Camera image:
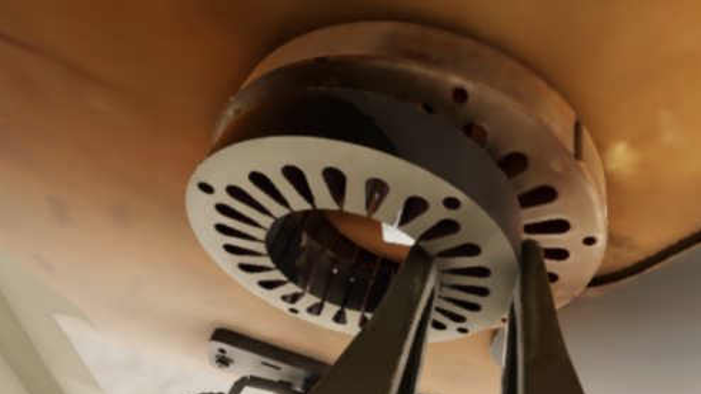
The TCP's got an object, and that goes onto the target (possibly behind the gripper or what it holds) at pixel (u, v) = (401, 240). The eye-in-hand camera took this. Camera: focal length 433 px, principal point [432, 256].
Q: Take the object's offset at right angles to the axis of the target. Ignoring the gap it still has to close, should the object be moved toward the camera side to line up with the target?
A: No

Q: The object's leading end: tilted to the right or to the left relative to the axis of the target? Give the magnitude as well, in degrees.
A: 1° left

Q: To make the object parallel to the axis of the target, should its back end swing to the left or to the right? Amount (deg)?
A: 1° left

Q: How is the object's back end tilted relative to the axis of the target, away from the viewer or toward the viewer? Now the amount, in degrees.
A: 0°

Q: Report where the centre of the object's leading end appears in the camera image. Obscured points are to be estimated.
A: [370, 221]

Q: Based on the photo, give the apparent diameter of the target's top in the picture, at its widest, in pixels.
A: 411

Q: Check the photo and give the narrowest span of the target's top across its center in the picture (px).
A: 256

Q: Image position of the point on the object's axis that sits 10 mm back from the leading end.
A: [361, 248]

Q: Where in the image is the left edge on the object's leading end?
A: [218, 172]

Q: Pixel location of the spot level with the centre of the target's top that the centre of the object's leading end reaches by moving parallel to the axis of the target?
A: [379, 197]

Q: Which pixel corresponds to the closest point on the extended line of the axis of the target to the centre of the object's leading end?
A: [394, 262]

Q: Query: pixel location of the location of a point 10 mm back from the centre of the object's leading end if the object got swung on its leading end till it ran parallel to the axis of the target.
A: [360, 248]
